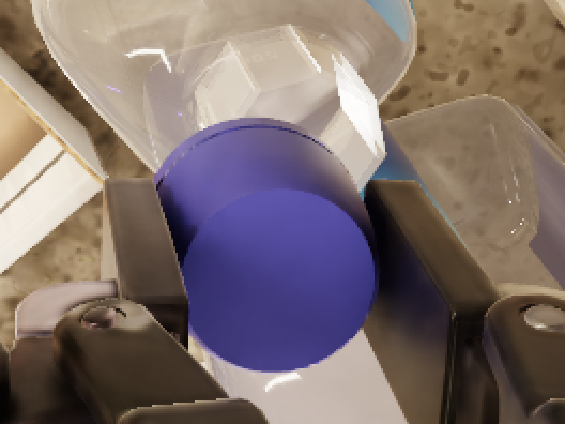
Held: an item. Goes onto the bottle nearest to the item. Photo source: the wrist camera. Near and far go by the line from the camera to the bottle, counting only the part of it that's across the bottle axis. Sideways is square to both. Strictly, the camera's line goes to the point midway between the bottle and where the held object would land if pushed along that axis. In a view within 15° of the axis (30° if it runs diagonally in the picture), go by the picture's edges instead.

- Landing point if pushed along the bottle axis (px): (240, 199)
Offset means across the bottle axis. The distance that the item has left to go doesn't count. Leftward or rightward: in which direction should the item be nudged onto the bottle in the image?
Rightward
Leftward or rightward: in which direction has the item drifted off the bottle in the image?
Leftward
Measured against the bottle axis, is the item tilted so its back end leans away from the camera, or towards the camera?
Towards
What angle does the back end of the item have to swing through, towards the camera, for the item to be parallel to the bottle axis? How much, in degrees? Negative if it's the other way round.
-10
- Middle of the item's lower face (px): (249, 219)
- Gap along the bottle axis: 5.5 mm
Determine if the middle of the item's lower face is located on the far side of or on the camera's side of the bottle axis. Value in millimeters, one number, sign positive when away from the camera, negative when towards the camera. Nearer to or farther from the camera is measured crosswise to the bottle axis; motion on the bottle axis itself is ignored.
+3.2
